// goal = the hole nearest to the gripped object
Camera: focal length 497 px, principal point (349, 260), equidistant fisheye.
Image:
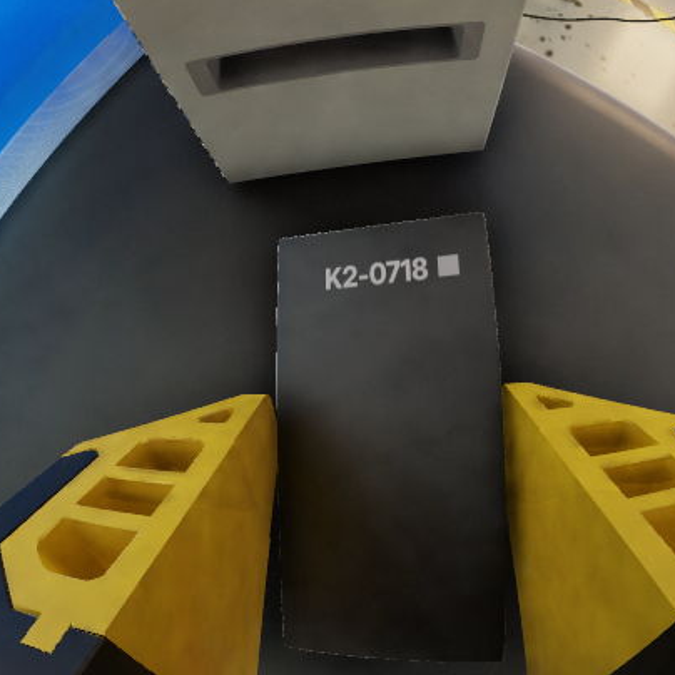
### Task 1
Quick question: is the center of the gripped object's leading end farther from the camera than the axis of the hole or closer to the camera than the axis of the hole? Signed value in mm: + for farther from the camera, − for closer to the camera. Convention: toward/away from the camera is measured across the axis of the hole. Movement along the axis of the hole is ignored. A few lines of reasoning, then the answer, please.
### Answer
Leading end at (379, 229), hole at (336, 55)
Gap along the axis ≈ 24.7 mm
Pushed straight in, it lands at (365, 132)
Its miss has a component of 79.6 px farther from the camera
Scale that way ≈ 2.86 px/mm
Offset = 79.6 / 2.86 = 27.8 mm
Final answer: 27.8
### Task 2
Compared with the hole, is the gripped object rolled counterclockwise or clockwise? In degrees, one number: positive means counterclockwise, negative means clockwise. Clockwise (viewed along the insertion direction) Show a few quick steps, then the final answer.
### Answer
Across its leading end, its midline runs from (283, 242) to (484, 216)
Matched to the hole, that would run from (276, 235) to (483, 225)
So it's rolled about 13° counterclockwise
Final answer: 13
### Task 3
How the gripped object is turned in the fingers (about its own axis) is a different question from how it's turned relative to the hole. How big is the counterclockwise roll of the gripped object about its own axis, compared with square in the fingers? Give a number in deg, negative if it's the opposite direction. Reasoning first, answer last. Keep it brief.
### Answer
Across its leading end, its midline runs from (283, 242) to (484, 216)
Square in the fingers, that would run from (275, 234) to (483, 225)
So it's rolled about 13° counterclockwise
Final answer: 13
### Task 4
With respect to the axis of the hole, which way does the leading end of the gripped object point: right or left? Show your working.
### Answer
Leading end at (379, 229)
50 mm back along its center line: (388, 474)
If it were straight, that would be at (410, 472)
The difference has a component of 22.2 px left
At about 5.23 px/mm, that's 22.2 / 5.23 = 4.2 mm
Its rear end leans asin(4.2 / 50) = 5° that way, so its leading end points right
Final answer: Right
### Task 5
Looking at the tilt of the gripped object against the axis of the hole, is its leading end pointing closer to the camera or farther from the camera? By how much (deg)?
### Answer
0 degrees
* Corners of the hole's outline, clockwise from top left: (204, 61), (464, 25), (459, 58), (219, 90)
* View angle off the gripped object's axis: 68 degrees
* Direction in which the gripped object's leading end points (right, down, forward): [-0.02, -0.95, 0.31]
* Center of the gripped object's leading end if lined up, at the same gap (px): (350, 168)
